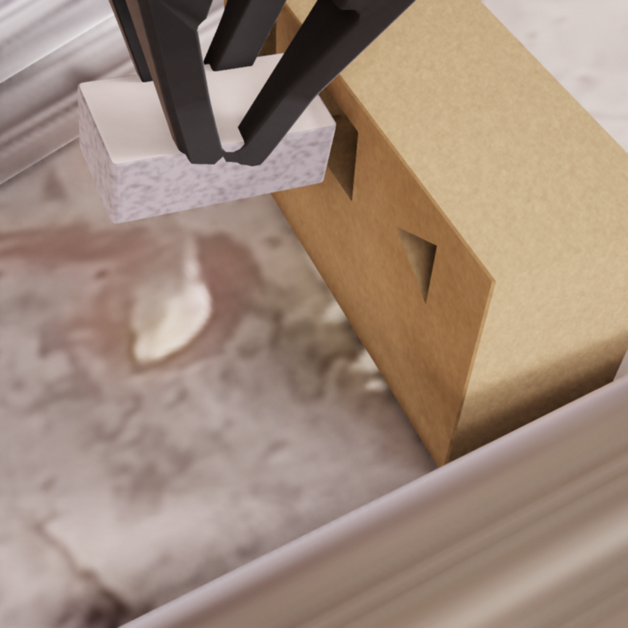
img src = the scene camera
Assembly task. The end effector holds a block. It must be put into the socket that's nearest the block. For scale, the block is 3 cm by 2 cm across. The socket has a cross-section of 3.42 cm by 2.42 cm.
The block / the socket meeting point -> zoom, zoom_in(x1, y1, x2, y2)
zoom_in(0, 0, 390, 390)
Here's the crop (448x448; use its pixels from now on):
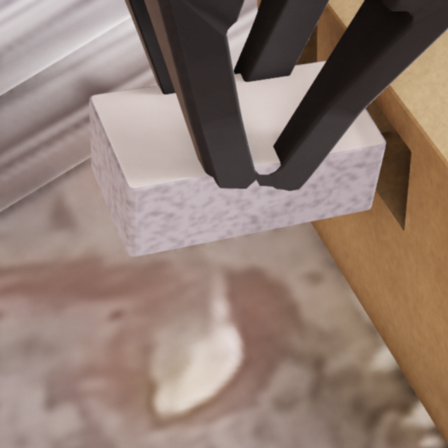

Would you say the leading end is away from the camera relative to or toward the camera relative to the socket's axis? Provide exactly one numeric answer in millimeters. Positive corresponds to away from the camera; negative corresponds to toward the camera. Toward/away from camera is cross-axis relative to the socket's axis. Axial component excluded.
-3

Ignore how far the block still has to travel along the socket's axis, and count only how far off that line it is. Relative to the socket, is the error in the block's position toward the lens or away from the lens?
Toward the lens

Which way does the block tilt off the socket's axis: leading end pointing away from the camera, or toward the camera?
away

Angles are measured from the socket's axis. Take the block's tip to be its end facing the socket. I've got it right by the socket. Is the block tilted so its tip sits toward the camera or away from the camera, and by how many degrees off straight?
Tip away from the camera, 3°
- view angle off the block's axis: 67 degrees
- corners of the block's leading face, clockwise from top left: [335, 58], [388, 144], [373, 209], [324, 124]

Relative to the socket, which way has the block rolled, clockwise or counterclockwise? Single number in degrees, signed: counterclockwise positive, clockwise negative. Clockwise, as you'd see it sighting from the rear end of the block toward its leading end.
-4

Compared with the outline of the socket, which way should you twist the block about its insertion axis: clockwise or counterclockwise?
Twist it counterclockwise.
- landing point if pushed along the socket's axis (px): [375, 128]

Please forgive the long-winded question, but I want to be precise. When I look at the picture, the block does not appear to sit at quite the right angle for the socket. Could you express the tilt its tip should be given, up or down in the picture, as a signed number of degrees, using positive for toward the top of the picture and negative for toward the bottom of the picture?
+5°

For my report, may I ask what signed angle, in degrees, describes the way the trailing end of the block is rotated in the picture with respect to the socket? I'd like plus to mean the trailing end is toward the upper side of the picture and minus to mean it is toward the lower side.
+5°

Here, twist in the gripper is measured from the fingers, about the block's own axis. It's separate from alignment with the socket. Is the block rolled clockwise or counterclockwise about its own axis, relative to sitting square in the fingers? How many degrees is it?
6 degrees clockwise
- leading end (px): [354, 134]
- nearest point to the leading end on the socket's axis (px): [354, 153]
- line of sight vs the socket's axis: 69 degrees
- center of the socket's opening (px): [375, 147]
